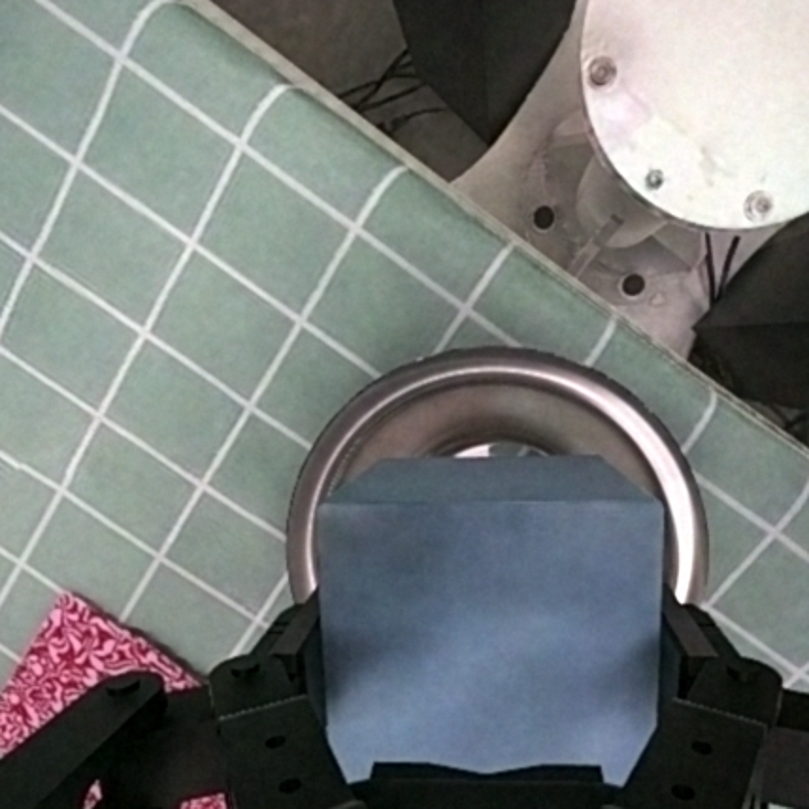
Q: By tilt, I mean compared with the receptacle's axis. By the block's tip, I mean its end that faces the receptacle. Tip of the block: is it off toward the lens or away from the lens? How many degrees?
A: Away from the lens, 3°
